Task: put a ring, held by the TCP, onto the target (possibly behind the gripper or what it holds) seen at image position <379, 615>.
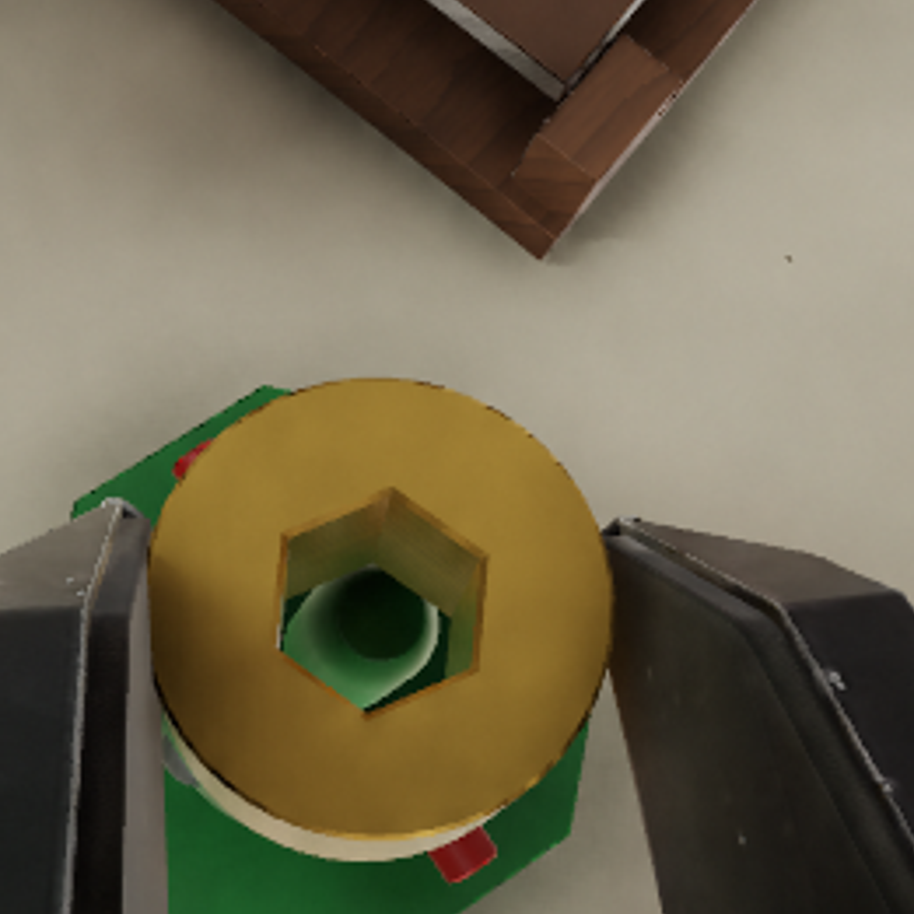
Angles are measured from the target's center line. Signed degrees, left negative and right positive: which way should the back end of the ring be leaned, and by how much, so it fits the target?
+5.7°

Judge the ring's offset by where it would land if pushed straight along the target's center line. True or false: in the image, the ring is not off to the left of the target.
False

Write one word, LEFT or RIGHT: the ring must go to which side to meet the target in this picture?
RIGHT

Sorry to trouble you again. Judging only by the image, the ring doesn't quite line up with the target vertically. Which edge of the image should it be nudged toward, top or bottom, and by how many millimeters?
Top, 3 mm

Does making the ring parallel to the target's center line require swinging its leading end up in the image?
Yes

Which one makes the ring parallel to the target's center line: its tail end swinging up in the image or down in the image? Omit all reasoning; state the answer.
Down

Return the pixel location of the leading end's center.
(362, 657)

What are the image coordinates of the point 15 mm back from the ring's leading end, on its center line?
(377, 609)

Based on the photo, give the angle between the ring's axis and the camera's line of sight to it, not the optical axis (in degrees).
10.7°

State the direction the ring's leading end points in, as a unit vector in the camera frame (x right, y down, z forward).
[0.03, 0.35, 0.94]

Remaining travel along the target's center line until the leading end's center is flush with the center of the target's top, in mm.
Hard to tell from nearly end-on: about 0 to 11 mm. A side view would settle it.

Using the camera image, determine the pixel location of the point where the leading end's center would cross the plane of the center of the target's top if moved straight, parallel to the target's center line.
(357, 662)
